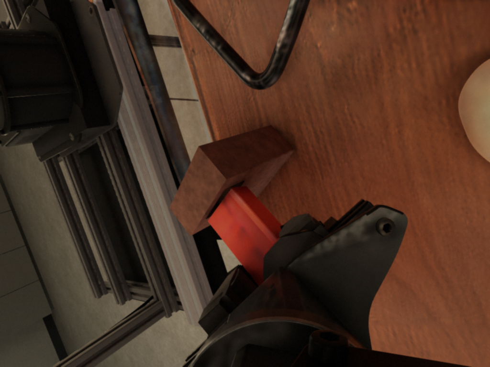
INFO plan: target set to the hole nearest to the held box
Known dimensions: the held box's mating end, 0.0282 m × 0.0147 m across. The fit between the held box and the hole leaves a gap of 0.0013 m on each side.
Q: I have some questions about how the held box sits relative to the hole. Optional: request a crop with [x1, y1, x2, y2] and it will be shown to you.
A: [180, 160, 290, 270]
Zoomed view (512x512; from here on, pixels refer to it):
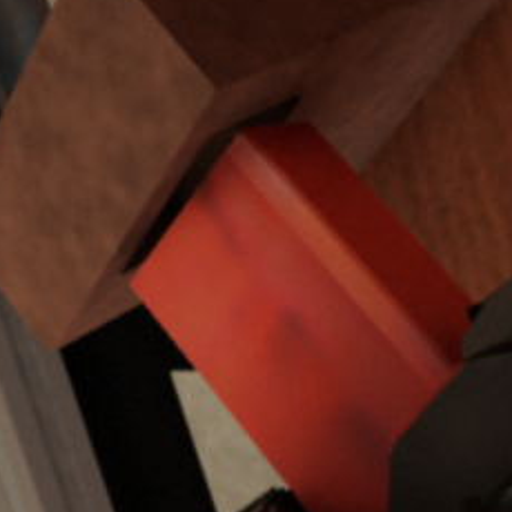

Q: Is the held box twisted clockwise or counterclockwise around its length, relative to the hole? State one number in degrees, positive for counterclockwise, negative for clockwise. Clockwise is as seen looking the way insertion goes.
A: -15.8
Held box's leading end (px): (216, 198)

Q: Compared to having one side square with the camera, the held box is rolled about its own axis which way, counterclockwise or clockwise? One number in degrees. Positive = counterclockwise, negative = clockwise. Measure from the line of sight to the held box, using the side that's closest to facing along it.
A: 33.4
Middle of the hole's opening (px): (209, 185)

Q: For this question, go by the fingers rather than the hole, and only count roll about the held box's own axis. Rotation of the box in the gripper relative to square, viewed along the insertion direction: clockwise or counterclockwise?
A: Counterclockwise

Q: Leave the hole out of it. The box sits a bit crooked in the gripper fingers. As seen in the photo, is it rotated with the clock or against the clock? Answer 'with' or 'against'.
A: against
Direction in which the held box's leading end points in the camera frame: [-0.60, -0.70, 0.39]

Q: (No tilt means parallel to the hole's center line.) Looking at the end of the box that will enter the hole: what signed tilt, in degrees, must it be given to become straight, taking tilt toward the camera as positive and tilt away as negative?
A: 7.6°
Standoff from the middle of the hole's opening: 2.6 mm
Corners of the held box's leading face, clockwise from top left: (239, 123), (311, 118), (195, 264), (121, 279)
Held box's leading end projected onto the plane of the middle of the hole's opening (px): (203, 183)

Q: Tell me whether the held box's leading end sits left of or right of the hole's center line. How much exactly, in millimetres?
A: Left, 0.4 mm
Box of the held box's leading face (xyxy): [121, 118, 311, 279]
